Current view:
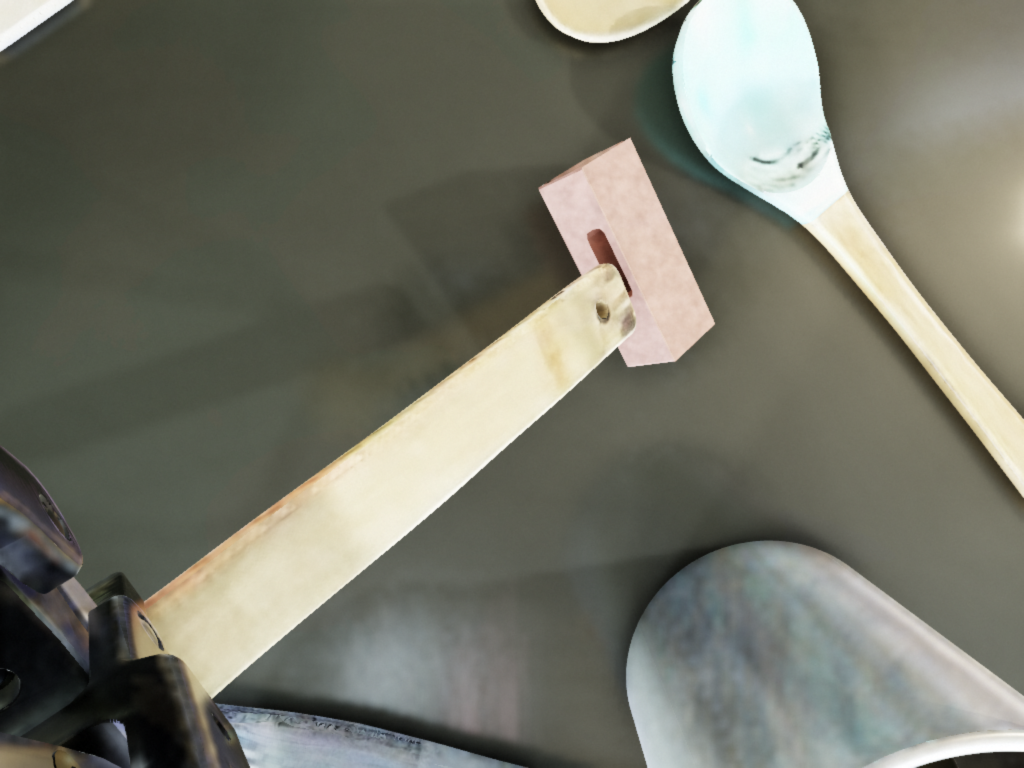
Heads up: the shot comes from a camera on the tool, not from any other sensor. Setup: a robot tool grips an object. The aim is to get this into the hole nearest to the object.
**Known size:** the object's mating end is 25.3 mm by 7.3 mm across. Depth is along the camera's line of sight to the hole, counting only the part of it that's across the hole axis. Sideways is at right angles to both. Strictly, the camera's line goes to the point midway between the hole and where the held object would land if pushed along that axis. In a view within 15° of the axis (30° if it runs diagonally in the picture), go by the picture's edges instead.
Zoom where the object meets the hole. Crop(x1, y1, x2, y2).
crop(440, 160, 770, 490)
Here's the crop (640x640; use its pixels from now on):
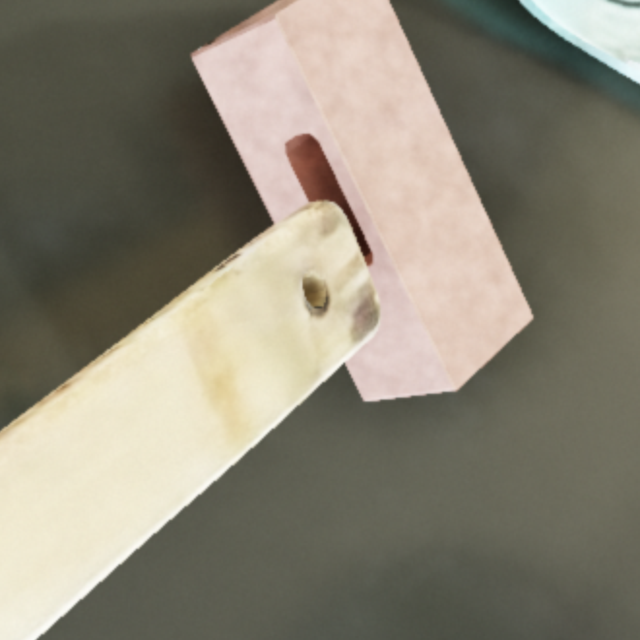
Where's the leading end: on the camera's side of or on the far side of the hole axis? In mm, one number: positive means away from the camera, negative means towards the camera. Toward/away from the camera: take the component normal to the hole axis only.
-6.0
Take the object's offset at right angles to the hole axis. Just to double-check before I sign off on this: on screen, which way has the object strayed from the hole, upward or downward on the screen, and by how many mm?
Downward, 10.1 mm
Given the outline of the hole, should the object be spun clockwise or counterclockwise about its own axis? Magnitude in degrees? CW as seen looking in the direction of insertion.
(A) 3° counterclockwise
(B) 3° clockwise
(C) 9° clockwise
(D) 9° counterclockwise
A
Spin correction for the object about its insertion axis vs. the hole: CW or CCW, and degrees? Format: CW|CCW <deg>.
CCW 3
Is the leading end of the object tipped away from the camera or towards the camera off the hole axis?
away
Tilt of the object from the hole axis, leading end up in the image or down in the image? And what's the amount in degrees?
0°
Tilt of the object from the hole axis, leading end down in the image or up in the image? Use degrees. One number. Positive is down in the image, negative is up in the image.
0
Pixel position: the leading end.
(352, 259)
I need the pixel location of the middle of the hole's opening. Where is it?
(329, 203)
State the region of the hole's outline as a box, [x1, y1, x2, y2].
[279, 129, 379, 274]
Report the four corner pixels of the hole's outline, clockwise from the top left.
(279, 141), (312, 129), (379, 266), (344, 274)
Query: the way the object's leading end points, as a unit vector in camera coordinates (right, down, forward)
[0.58, -0.47, 0.67]
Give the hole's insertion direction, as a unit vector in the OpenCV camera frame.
[0.66, -0.53, 0.53]
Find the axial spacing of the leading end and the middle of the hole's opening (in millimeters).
9.2
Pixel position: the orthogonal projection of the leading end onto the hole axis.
(297, 227)
